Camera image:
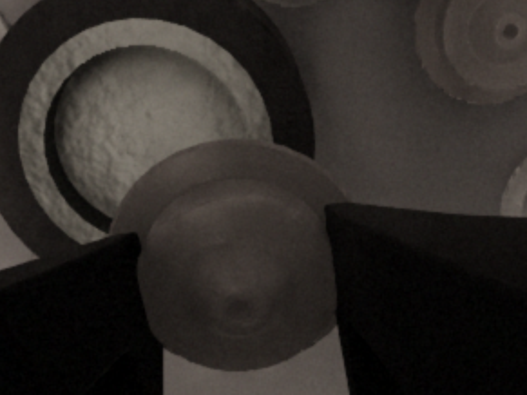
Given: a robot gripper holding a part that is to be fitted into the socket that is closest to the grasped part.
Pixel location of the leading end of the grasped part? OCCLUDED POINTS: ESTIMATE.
[238, 256]
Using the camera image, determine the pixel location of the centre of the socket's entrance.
[147, 148]
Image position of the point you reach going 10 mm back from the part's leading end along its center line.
[239, 303]
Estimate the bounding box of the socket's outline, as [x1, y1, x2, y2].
[44, 45, 248, 243]
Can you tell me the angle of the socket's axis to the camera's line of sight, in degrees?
16
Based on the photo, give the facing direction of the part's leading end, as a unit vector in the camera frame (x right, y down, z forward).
[-0.07, -0.45, 0.89]
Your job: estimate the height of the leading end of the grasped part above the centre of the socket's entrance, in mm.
36.9
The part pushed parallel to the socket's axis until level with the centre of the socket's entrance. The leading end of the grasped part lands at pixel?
[242, 165]
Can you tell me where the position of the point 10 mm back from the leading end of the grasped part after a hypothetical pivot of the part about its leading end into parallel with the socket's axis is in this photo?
[236, 294]
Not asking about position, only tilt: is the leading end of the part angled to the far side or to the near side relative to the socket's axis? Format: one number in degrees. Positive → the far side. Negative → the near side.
-5
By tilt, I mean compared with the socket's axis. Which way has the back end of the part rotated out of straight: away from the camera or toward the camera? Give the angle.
Away from the camera, 5°
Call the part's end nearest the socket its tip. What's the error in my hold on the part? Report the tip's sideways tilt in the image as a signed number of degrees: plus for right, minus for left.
-3°
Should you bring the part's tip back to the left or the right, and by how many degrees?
The right, 3°
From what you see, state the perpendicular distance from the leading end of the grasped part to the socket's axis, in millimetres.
14.8
